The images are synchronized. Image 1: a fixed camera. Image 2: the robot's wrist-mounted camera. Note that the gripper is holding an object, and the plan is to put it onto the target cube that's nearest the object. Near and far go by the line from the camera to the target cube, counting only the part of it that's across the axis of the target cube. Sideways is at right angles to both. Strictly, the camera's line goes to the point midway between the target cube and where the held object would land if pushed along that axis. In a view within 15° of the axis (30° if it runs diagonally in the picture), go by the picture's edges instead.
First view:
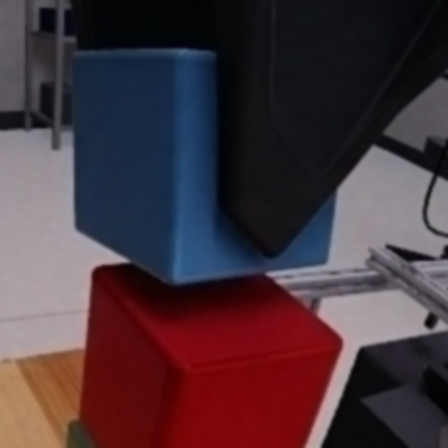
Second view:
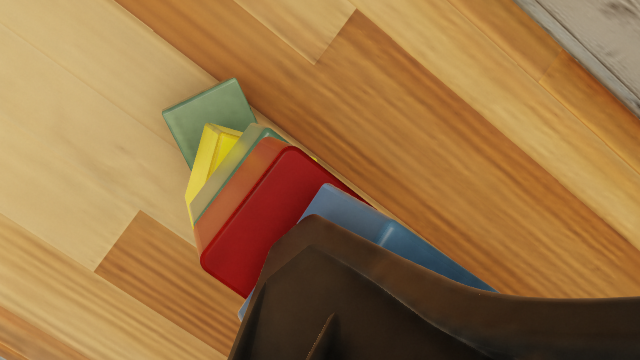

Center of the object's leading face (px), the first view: [198, 246]
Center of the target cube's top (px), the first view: [216, 299]
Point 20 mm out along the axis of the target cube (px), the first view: [240, 167]
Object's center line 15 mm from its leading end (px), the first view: [203, 149]
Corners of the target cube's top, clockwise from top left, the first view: [85, 264], [241, 251], [353, 343], [178, 371]
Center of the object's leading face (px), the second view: [338, 283]
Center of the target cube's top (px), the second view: [302, 246]
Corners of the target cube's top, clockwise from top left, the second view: [289, 139], [405, 230], [314, 349], [192, 264]
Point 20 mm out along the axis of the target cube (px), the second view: [327, 273]
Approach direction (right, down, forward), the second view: [-0.23, -0.12, 0.97]
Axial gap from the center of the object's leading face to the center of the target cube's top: 4 mm
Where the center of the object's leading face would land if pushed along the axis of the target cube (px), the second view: [333, 277]
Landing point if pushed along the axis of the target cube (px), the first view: [193, 272]

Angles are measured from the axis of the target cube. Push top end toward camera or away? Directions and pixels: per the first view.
toward

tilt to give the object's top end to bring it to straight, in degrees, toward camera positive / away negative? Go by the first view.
+6°

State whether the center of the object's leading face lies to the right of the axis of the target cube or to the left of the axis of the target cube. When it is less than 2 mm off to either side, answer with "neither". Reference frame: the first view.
Left

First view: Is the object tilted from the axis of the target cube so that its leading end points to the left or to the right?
Right

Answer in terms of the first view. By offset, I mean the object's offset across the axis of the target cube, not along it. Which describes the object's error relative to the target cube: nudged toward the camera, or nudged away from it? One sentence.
It's nudged away from the camera.

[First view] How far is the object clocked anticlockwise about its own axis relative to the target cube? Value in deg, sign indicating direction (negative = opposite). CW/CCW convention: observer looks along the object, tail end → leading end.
4

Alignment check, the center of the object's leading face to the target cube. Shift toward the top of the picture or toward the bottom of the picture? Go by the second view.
Up

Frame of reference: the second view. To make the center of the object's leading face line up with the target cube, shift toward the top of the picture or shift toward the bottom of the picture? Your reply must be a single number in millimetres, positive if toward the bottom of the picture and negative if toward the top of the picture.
-6
